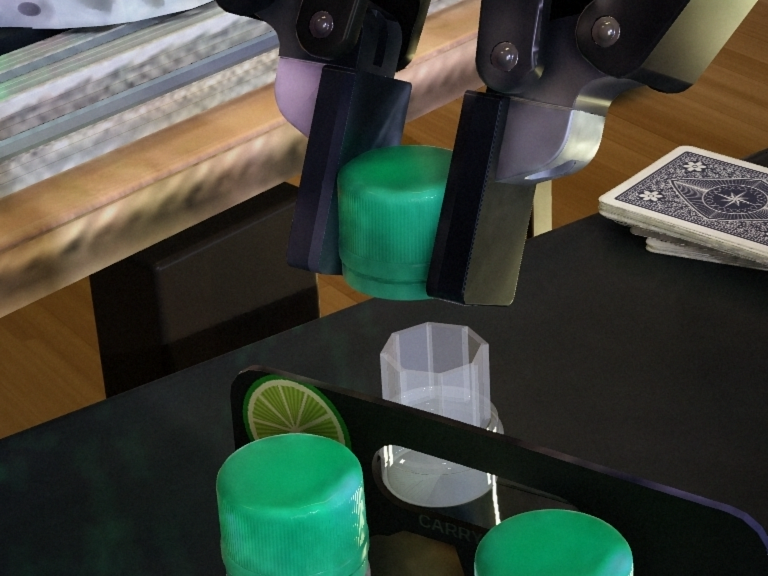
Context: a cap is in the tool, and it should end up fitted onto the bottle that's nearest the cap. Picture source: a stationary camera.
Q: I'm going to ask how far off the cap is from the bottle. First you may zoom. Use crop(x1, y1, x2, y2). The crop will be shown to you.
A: crop(210, 100, 640, 530)
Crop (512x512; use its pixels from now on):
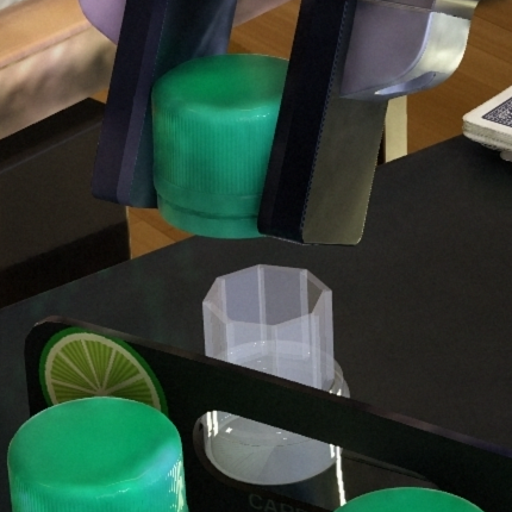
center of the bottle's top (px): (267, 296)
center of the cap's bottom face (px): (239, 204)
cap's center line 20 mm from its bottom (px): (234, 84)
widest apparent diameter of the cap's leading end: 162 px
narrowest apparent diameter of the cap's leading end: 68 px
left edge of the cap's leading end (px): (157, 207)
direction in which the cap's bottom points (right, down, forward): [0.04, 0.90, 0.43]
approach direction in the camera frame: [0.05, 0.87, 0.48]
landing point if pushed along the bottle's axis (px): (244, 319)
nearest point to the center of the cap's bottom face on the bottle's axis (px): (262, 183)
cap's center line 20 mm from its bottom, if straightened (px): (233, 88)
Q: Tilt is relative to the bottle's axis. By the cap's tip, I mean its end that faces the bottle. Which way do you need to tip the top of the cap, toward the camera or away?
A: toward
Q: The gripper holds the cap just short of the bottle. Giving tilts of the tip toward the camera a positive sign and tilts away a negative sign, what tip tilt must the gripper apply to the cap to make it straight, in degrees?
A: -3.8°
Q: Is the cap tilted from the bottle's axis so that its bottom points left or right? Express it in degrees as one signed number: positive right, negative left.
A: -0.7
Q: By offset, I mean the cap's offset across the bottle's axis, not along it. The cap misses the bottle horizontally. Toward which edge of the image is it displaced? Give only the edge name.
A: left
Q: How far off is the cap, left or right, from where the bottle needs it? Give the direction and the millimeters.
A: 3.8 mm left
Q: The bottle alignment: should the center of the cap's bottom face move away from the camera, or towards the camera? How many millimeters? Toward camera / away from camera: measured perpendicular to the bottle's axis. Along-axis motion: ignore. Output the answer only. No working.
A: away, 6.6 mm
